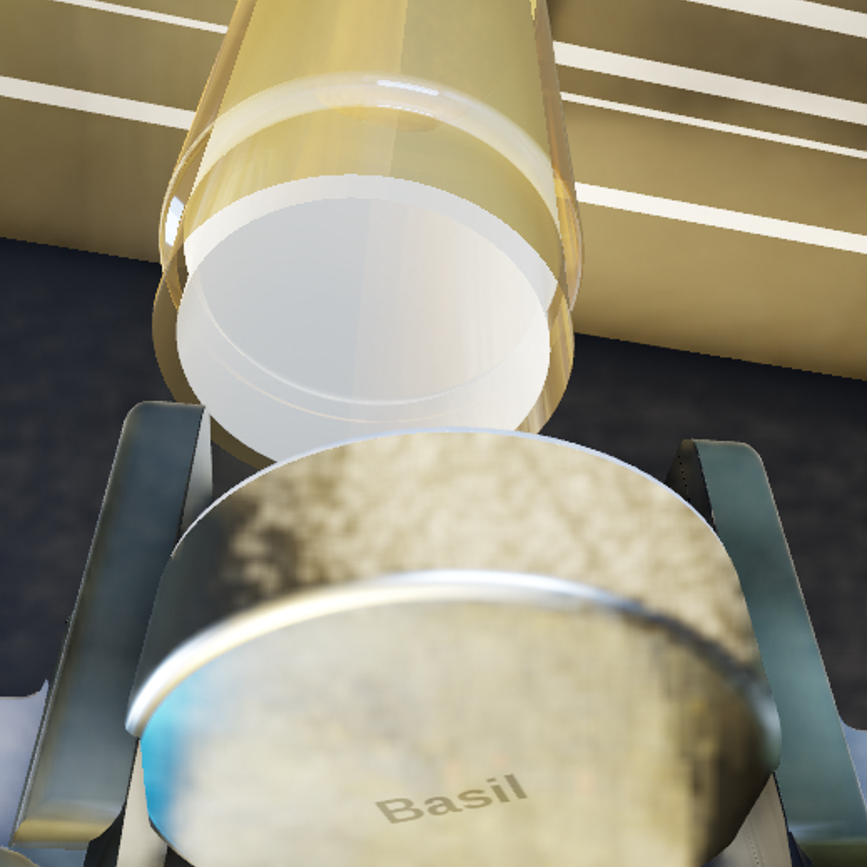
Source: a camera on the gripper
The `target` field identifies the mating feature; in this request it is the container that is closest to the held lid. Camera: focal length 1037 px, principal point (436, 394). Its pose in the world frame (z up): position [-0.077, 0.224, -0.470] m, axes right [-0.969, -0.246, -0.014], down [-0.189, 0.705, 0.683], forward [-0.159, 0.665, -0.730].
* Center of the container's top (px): (371, 283)
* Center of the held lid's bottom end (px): (448, 636)
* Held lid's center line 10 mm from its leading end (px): (450, 754)
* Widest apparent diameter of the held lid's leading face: 582 px
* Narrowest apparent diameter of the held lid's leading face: 362 px
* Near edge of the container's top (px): (374, 90)
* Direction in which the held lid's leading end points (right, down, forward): [0.00, -0.64, 0.76]
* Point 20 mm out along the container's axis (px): (358, 421)
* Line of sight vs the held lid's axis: 53 deg

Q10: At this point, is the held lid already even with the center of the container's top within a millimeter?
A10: No
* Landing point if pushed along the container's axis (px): (450, 319)

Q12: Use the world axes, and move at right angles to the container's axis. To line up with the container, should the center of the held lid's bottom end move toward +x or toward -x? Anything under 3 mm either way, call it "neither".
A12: +x

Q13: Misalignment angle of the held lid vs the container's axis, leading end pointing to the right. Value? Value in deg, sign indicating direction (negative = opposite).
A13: -1

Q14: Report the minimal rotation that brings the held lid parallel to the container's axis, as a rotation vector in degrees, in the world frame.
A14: [-3, 0, 0]

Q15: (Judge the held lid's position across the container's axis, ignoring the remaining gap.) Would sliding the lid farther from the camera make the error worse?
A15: Yes

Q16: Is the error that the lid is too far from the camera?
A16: Yes

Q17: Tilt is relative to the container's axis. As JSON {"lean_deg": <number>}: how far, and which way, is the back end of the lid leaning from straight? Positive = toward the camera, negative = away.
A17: {"lean_deg": 3}

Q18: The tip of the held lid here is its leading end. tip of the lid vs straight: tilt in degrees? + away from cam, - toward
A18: +3°

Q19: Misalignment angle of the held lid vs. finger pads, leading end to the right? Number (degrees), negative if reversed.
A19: 1

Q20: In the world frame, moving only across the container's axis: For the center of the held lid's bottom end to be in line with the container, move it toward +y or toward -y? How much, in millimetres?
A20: -y, 3 mm

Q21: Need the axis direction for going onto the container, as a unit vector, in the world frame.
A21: [0.00, 0.00, -1.00]

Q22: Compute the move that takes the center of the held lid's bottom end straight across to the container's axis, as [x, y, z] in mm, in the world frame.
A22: [8.9, -2.5, 0.0]
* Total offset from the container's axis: 9 mm
